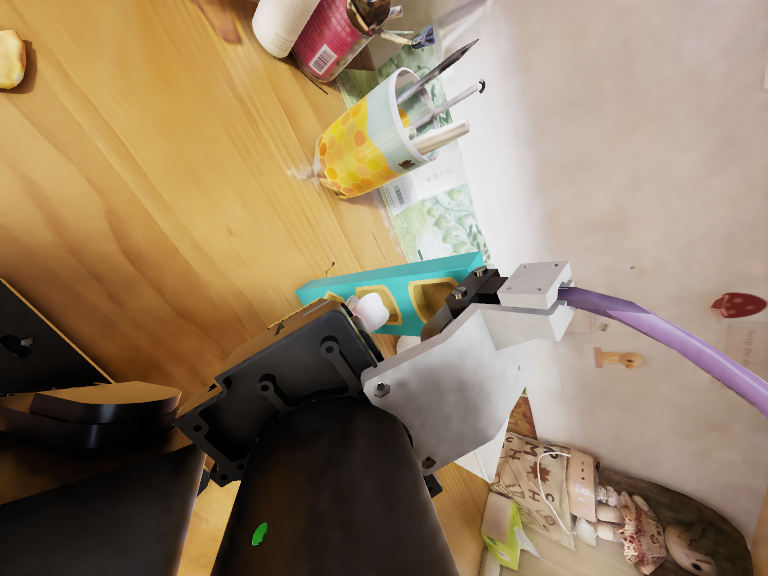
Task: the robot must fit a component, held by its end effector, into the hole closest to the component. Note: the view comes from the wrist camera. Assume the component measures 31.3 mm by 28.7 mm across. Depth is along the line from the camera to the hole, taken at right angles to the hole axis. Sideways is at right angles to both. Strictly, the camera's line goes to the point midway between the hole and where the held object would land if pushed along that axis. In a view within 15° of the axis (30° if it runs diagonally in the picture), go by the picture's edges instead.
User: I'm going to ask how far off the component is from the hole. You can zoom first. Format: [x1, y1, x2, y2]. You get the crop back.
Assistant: [320, 240, 420, 340]
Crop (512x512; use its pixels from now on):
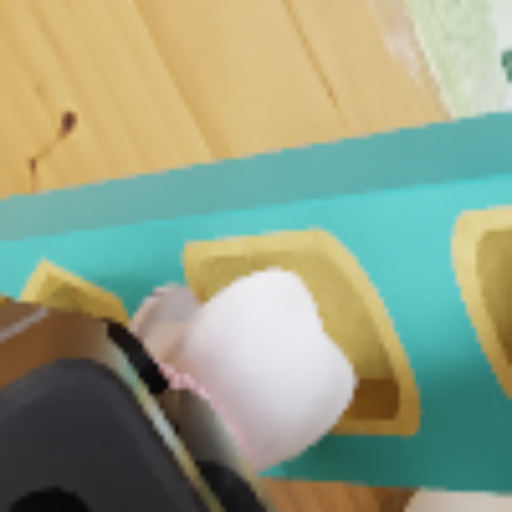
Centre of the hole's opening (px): (297, 337)
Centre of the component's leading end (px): (268, 331)
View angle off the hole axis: 52.1 deg
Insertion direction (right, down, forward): [0.55, -0.50, 0.67]
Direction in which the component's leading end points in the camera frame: [0.58, -0.55, 0.60]
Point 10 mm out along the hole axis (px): (262, 372)
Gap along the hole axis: 4.8 mm
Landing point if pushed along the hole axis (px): (285, 315)

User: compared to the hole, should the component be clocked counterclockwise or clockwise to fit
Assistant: clockwise

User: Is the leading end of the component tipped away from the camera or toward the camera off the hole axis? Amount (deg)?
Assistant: Toward, 4.9 deg

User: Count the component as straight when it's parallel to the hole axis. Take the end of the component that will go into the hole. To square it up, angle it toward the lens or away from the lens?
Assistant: Away from the lens

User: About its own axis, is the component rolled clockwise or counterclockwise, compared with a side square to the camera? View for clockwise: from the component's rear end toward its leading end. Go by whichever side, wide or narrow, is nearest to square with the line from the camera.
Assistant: Clockwise
